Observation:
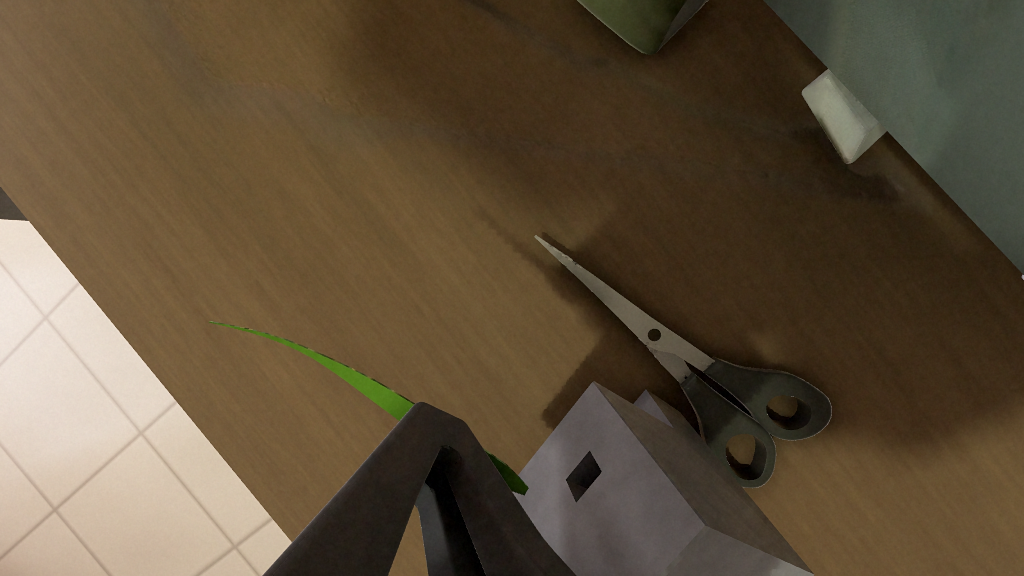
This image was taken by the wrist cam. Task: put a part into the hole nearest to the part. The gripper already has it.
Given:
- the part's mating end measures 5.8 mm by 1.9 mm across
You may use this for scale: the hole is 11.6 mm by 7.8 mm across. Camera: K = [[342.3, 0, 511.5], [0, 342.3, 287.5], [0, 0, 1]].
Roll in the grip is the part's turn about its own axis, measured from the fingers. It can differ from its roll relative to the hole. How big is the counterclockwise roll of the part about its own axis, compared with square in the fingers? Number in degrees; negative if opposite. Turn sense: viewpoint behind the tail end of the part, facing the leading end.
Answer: 23

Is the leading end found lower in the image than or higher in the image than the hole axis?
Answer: lower

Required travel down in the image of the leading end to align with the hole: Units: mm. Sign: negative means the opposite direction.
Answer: -8.5

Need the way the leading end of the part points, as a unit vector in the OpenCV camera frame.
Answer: [0.82, 0.57, 0.09]

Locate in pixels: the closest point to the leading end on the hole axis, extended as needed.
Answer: (537, 455)

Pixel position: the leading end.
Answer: (525, 490)

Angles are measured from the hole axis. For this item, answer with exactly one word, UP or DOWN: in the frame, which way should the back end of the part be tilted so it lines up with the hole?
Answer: DOWN

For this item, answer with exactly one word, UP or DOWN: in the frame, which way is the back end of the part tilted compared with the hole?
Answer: UP

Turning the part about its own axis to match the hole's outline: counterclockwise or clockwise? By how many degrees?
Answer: clockwise, 21°

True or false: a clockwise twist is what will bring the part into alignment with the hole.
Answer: True

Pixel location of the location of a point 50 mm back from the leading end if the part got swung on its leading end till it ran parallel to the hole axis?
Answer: (336, 416)

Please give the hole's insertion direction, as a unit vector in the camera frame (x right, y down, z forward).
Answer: [0.78, 0.51, 0.36]

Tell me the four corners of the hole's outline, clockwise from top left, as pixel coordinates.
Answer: (589, 450), (602, 471), (576, 502), (565, 479)

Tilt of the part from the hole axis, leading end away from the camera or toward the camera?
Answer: toward

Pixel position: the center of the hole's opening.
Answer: (583, 475)

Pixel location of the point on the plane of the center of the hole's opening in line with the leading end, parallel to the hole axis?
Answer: (574, 508)
